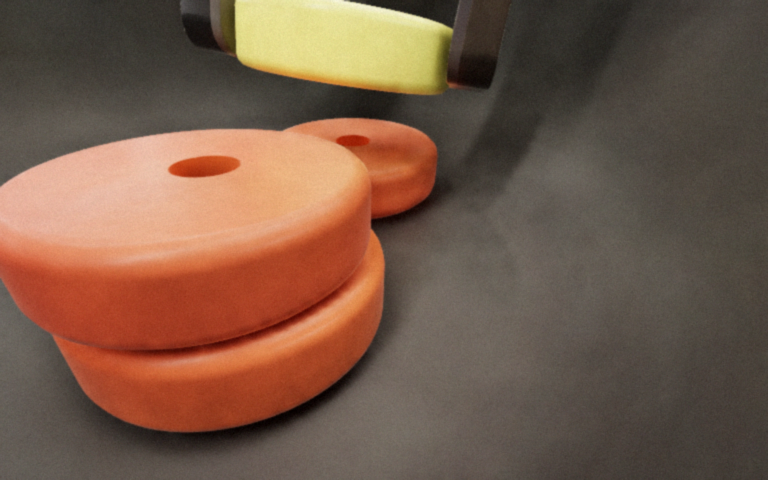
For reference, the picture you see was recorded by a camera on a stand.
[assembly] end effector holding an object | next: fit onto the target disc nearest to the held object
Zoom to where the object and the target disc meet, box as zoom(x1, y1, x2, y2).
zoom(120, 0, 510, 390)
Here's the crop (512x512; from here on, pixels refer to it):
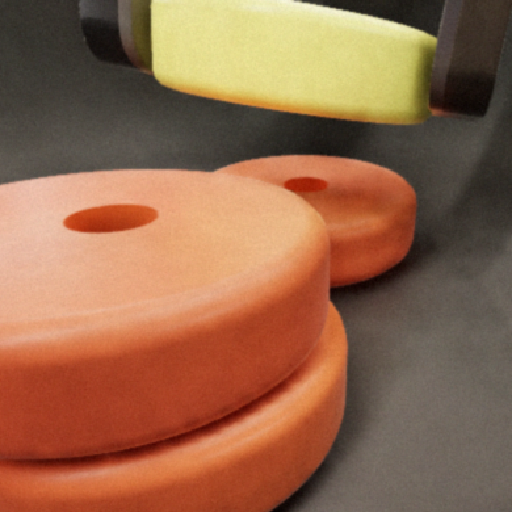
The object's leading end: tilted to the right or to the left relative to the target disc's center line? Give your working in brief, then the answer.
Leading end at (296, 103)
10 mm back along its center line: (304, 21)
If it were straight, that would be at (295, 20)
The difference has a component of 9.0 px to the right
At about 7.72 px/mm, that's 9.0 / 7.72 = 1.2 mm
Its back end leans asin(1.2 / 10) = 7° that way, so its leading end points to the left
Answer: left
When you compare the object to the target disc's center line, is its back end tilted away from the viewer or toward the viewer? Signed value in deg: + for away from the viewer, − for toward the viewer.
+7
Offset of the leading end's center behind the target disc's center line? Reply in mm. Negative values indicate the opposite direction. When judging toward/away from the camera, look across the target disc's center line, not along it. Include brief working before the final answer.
Leading end at (296, 103), target disc at (306, 181)
Gap along the axis ≈ 13.2 mm
Pushed straight on, it lands at (298, 195)
Its miss has a component of 13.5 px toward the viewer
Scale that way ≈ 2.05 px/mm
Offset = 13.5 / 2.05 = 6.6 mm
Answer: -6.6
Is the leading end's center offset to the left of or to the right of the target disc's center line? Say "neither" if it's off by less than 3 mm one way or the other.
neither
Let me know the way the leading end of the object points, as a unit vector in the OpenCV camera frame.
[-0.14, 0.89, 0.43]
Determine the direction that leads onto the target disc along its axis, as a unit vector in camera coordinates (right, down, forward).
[-0.03, 0.84, 0.55]
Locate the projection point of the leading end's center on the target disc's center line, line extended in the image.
(305, 95)
